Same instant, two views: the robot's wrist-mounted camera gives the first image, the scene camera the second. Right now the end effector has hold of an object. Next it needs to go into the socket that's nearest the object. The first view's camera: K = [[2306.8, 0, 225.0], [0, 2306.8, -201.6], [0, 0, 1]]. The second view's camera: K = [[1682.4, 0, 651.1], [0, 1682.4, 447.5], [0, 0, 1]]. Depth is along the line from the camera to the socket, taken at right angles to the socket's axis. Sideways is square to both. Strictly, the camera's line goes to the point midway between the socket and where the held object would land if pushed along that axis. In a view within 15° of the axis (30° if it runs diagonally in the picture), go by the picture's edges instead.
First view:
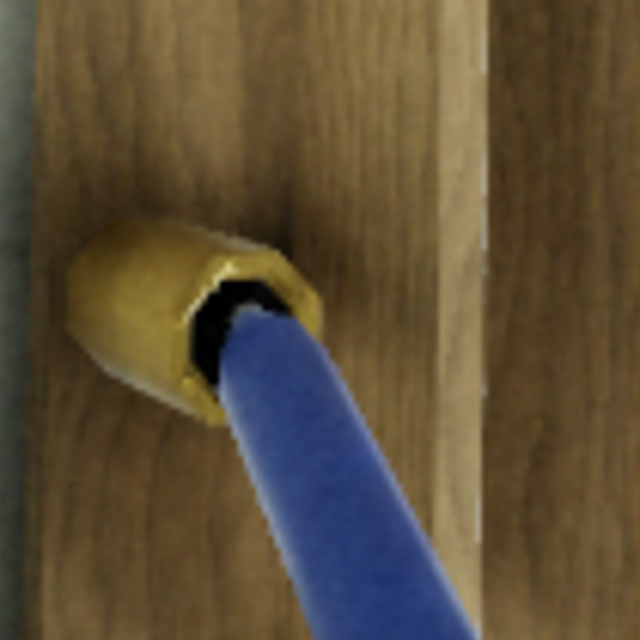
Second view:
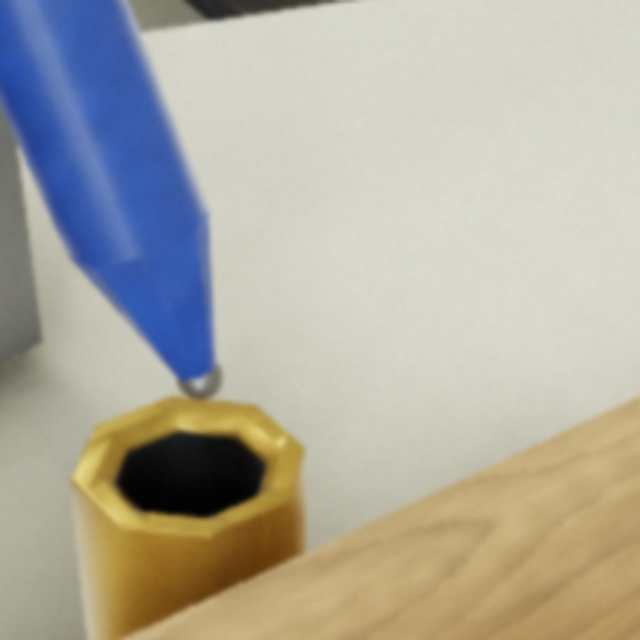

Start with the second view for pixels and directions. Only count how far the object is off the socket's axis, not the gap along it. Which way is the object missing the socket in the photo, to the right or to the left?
It's missing it to the right.

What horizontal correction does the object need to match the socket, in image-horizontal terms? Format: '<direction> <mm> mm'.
left 2 mm

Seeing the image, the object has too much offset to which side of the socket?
The right

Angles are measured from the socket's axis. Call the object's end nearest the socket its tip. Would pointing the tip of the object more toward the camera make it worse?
Yes

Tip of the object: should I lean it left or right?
Left.

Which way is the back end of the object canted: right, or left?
It's canted left.

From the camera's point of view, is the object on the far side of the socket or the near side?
The far side

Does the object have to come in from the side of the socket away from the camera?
Yes

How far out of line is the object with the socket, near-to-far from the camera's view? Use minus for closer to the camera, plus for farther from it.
+3 mm
